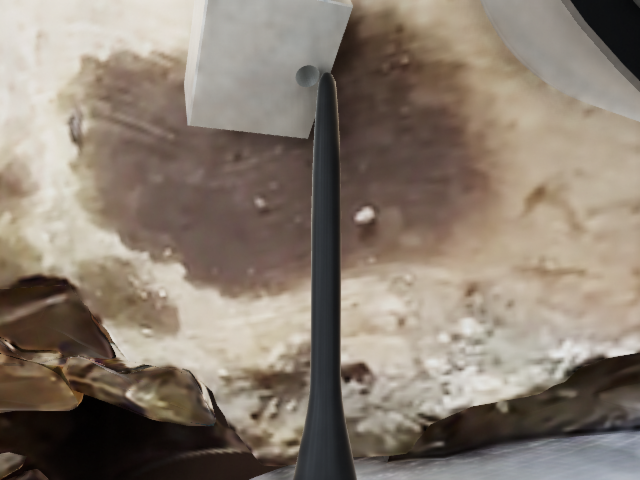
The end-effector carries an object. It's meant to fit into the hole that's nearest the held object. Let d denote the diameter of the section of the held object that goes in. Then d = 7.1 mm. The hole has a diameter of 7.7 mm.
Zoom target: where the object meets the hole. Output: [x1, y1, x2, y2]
[280, 40, 410, 170]
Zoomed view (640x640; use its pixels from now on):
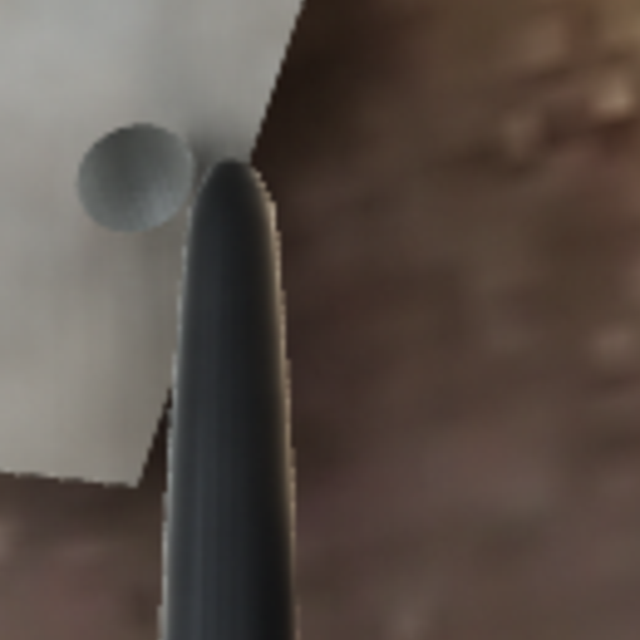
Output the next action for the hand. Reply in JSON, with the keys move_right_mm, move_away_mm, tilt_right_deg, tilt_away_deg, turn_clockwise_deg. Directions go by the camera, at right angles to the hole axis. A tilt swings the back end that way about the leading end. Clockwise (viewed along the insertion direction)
{"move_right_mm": -5.7, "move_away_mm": -2.2, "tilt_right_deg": 15, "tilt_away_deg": -7, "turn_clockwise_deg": 0}
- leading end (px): (231, 179)
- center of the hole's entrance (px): (135, 179)
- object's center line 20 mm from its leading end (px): (230, 417)
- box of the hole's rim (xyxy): [76, 124, 193, 232]
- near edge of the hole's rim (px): (115, 129)
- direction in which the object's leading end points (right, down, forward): [0.01, -0.87, 0.49]
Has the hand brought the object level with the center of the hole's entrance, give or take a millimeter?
yes
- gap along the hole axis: 1 mm
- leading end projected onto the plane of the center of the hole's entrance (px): (228, 172)
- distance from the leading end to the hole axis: 6 mm
